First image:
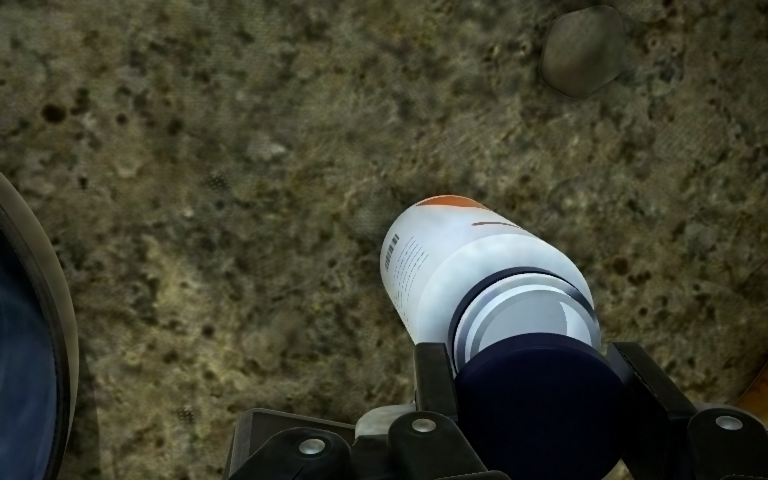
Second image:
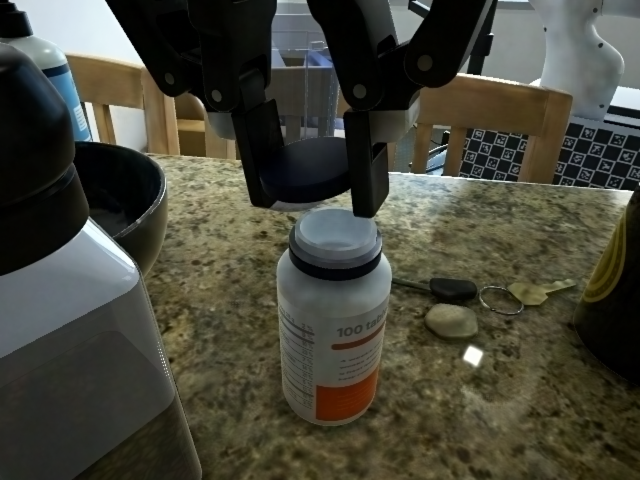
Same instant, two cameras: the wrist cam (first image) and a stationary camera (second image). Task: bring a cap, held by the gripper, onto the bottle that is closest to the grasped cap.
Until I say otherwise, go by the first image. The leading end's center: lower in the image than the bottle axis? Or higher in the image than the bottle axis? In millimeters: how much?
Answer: 4 mm lower
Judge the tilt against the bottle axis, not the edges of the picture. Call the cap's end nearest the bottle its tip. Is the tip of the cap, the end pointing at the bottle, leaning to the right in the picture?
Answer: Yes
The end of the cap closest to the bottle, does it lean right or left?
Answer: It leans right.
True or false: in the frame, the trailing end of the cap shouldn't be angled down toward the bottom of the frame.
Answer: True
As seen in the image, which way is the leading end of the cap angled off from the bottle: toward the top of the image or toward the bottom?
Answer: top
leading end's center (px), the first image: (533, 412)
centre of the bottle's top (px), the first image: (535, 354)
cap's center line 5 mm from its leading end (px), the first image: (538, 425)
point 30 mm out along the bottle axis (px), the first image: (585, 406)
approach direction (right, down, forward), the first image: [-0.14, -0.21, 0.97]
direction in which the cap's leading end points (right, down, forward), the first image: [0.00, -0.34, 0.94]
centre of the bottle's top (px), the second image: (336, 226)
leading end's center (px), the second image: (313, 174)
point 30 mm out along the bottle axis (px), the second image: (339, 156)
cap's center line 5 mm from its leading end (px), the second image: (311, 162)
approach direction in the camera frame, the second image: [-0.02, 0.83, 0.56]
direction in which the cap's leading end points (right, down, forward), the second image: [0.18, 0.78, 0.60]
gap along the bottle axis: 23 mm
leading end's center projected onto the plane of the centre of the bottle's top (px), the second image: (313, 226)
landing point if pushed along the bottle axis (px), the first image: (502, 371)
